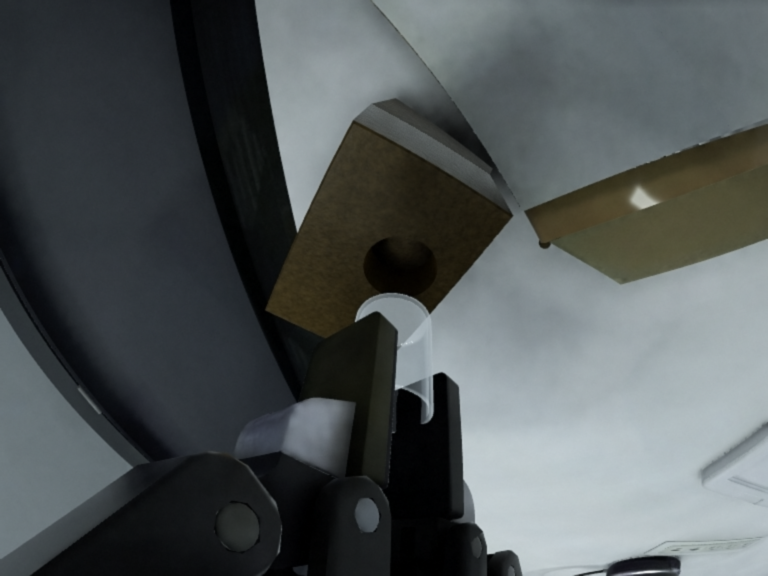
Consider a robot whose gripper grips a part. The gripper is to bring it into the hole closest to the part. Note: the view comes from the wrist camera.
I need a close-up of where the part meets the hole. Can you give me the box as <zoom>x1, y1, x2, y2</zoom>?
<zoom>300, 220, 490, 410</zoom>
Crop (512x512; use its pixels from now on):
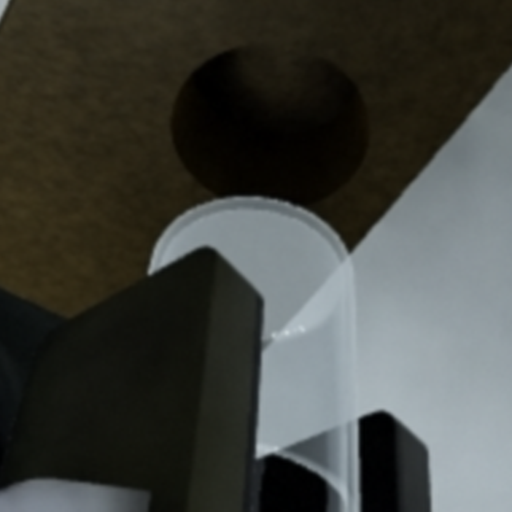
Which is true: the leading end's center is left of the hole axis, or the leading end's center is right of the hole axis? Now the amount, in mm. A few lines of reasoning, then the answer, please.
Leading end at (252, 271), hole at (270, 131)
Gap along the axis ≈ 24.2 mm
Pushed straight in, it lands at (265, 145)
Its miss has a component of 3.7 px left
Scale that way ≈ 7.75 px/mm
Offset = 3.7 / 7.75 = 0.5 mm
Answer: left, 0.5 mm
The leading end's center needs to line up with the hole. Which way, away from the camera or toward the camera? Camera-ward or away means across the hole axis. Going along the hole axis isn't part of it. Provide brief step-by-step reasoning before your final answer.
Leading end at (252, 271), hole at (270, 131)
Gap along the axis ≈ 24.2 mm
Pushed straight in, it lands at (265, 145)
Its miss has a component of 13.6 px away from the camera
Scale that way ≈ 6.4 px/mm
Offset = 13.6 / 6.4 = 2.1 mm
Answer: toward
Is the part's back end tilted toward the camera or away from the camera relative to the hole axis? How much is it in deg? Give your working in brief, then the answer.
Leading end at (252, 271)
10 mm back along its center line: (245, 338)
If it were straight, that would be at (246, 337)
The difference has a component of 1.0 px away from the camera
At about 6.73 px/mm, that's 1.0 / 6.73 = 0.1 mm
Its back end leans asin(0.1 / 10) = 1° that way, so its leading end points toward the camera
Answer: away, 1°
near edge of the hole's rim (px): (278, 43)
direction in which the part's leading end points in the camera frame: [0.09, -0.61, 0.78]
